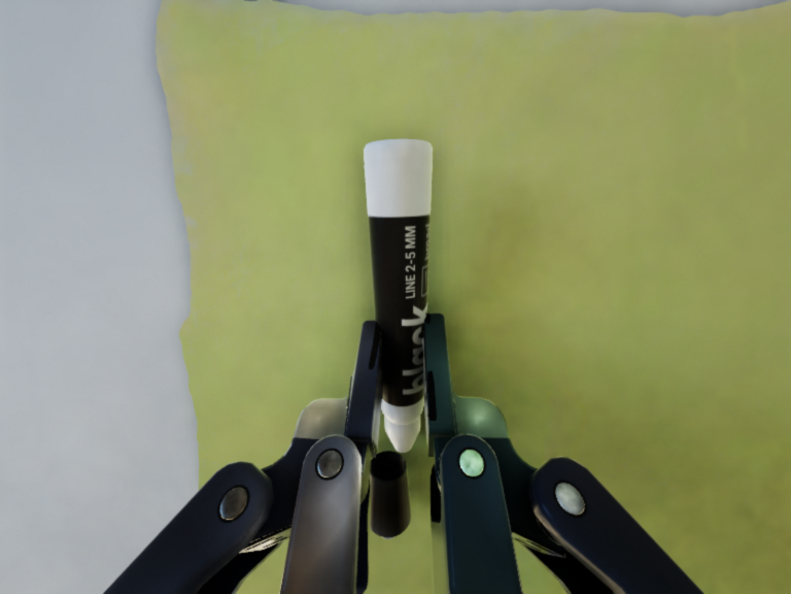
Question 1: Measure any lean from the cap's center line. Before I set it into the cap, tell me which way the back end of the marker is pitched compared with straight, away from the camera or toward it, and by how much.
Toward the camera by 11°
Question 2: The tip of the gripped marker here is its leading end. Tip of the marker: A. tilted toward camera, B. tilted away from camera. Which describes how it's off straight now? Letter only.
B
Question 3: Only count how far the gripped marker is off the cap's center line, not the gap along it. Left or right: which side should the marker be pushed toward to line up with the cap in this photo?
left
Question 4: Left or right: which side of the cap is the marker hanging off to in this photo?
right
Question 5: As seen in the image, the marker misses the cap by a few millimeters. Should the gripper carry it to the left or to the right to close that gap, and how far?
To the left, 6 mm
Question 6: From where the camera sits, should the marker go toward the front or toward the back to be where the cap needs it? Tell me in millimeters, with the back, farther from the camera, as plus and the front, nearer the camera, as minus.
-5 mm
